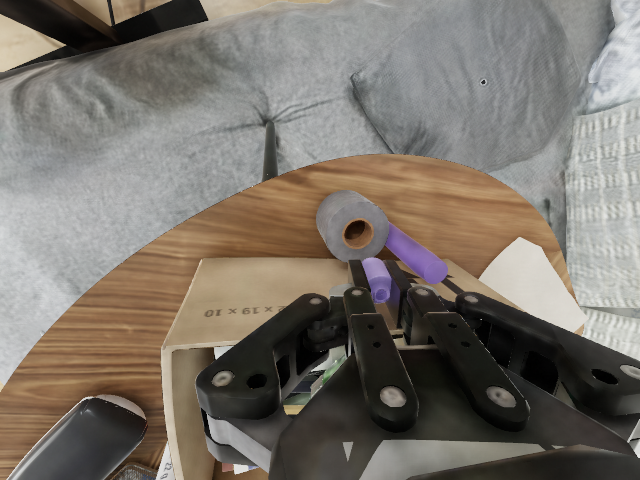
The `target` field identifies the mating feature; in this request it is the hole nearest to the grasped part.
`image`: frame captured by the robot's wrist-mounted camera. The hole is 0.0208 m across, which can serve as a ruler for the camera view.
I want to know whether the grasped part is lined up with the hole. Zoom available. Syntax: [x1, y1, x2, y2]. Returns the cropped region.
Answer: [320, 190, 430, 300]
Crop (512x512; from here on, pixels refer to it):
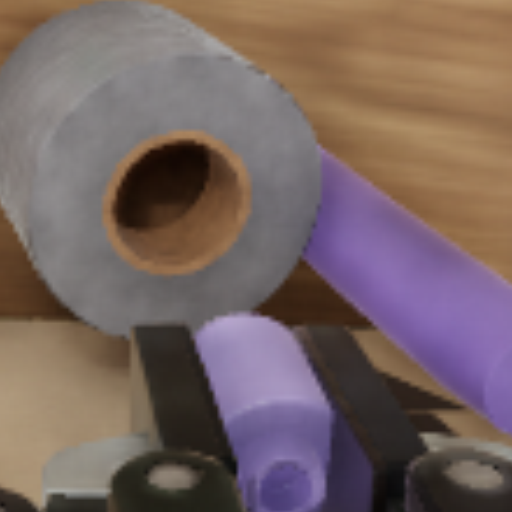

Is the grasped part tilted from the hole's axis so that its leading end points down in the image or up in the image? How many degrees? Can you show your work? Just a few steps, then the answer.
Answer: Leading end at [239, 366]
20 mm back along its center line: [270, 460]
If it were straight, that would be at [300, 446]
The difference has a component of 13.4 px down in the image
At about 7.76 px/mm, that's 13.4 / 7.76 = 1.7 mm
Its rear end leans asin(1.7 / 20) = 5° that way, so its leading end points up in the image
Final answer: 5 degrees up

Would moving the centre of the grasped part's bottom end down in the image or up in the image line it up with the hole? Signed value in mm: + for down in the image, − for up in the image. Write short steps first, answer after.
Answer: Leading end at [239, 366], hole at [177, 204]
Gap along the axis ≈ 45.6 mm
Pushed straight in, it lands at [139, 235]
Its miss has a component of 28.7 px down in the image
Scale that way ≈ 5.95 px/mm
Offset = 28.7 / 5.95 = 4.8 mm
Final answer: -4.8

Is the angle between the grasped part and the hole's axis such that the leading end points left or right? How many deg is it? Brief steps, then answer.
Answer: Leading end at [239, 366]
20 mm back along its center line: [270, 460]
If it were straight, that would be at [300, 446]
The difference has a component of 27.9 px left
At about 8.45 px/mm, that's 27.9 / 8.45 = 3.3 mm
Its rear end leans asin(3.3 / 20) = 9° that way, so its leading end points right
Final answer: 9 degrees right

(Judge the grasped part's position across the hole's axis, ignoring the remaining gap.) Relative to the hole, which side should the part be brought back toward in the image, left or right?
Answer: Right

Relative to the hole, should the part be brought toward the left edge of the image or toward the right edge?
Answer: It should be brought toward the right edge.
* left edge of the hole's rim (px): [113, 208]
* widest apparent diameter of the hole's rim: 133 px
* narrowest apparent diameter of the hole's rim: 118 px
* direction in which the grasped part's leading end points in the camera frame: [-0.02, -0.44, 0.90]
